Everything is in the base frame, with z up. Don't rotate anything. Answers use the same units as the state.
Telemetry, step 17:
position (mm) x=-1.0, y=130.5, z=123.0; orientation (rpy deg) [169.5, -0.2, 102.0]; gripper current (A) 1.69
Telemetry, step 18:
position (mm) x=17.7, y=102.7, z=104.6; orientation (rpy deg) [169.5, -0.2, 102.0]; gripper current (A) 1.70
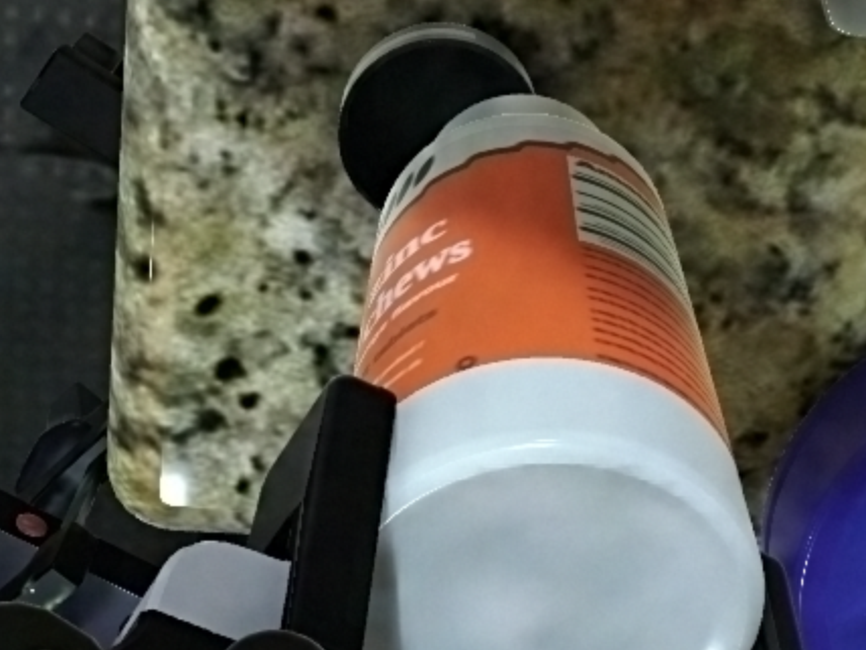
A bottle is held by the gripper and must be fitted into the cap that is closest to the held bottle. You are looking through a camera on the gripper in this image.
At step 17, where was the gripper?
x=-1.0, y=130.5, z=123.0
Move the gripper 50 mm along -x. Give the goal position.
x=-32.3, y=102.7, z=104.6
